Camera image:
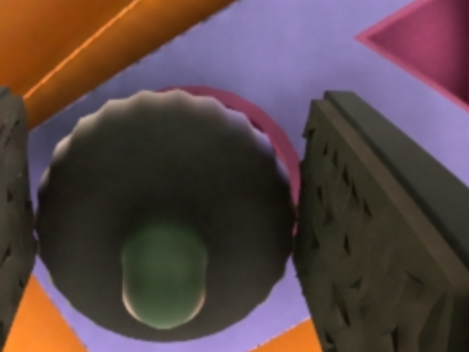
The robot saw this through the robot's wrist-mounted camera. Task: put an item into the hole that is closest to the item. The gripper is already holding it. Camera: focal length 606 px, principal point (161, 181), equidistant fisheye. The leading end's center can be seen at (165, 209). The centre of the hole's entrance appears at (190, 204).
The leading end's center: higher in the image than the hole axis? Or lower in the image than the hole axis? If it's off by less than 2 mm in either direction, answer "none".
higher
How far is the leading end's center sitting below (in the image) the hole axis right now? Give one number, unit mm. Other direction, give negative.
-5
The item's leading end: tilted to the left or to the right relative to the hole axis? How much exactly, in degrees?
left, 1°
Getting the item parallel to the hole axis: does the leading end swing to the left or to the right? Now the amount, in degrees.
right, 1°
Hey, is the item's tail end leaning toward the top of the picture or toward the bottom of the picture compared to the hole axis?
down
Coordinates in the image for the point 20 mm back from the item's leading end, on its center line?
(163, 284)
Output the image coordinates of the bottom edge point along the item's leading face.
(165, 311)
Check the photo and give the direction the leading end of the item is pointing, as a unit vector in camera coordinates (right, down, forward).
[0.02, -0.39, 0.92]
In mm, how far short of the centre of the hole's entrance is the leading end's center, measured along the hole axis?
Hard to tell when looking along the axis: probably 13 to 25 mm. A look from the side would help.
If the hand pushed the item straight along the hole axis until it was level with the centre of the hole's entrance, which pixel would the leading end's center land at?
(170, 178)
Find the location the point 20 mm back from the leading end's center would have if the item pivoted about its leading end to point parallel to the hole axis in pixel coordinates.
(159, 253)
